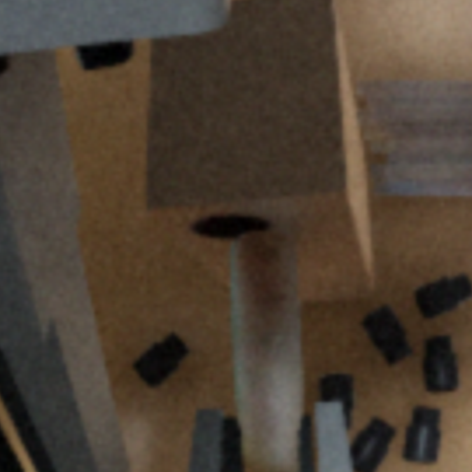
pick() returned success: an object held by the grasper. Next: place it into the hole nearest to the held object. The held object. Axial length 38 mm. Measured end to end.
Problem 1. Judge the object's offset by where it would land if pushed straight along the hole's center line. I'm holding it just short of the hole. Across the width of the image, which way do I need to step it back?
To the left.
